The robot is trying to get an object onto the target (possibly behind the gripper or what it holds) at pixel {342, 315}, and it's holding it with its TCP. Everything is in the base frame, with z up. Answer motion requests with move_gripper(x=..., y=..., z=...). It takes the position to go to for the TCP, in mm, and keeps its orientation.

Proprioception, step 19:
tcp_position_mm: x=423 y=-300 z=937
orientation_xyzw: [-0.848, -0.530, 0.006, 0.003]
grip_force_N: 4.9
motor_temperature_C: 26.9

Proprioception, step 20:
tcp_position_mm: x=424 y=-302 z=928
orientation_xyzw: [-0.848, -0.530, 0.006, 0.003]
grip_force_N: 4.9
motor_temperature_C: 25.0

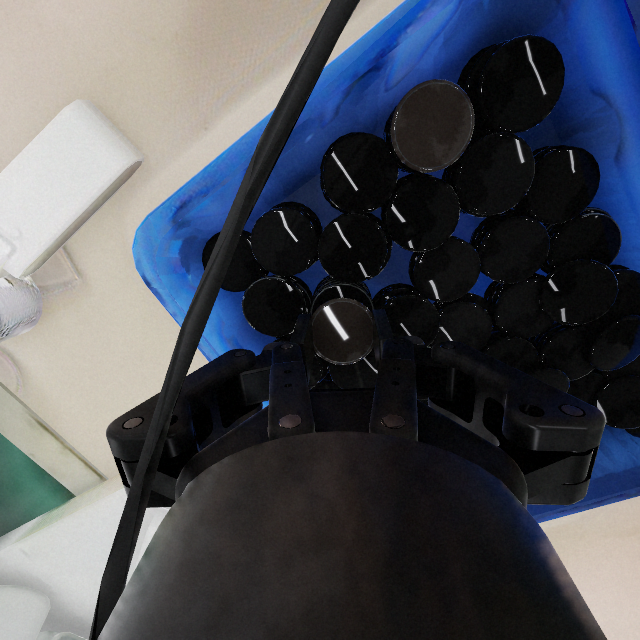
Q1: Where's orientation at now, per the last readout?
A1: [-0.848, -0.530, 0.006, 0.003]
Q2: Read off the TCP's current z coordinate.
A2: 928
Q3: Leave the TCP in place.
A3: move_gripper(x=424, y=-302, z=928)
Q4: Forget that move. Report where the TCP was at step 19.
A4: x=423 y=-300 z=937
